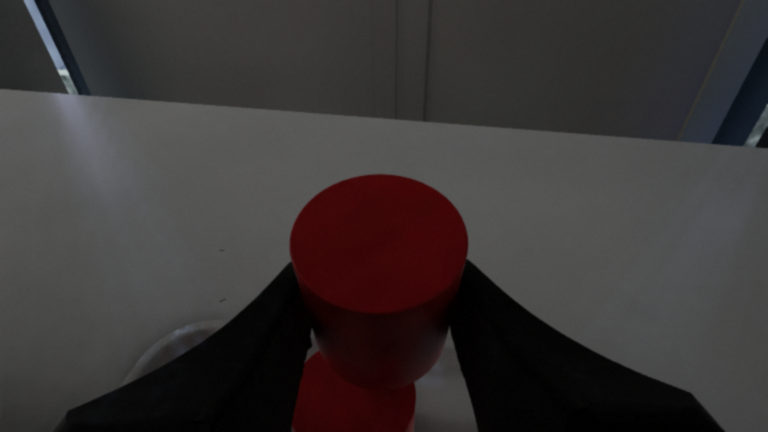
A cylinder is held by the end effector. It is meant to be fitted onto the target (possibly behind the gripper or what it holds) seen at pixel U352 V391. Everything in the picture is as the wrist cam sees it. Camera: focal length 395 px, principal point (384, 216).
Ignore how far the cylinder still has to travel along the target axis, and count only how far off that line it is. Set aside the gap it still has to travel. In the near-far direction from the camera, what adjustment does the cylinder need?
Move it nearer the camera.
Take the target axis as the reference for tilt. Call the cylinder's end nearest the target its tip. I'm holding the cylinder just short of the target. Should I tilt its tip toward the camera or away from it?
Toward the camera.
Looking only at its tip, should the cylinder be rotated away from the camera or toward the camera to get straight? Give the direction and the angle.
Toward the camera, 12°
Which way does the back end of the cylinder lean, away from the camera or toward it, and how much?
Toward the camera, 12 degrees.
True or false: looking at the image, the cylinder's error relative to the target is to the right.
True
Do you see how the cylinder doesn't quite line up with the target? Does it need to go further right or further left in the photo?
It needs to go further left.
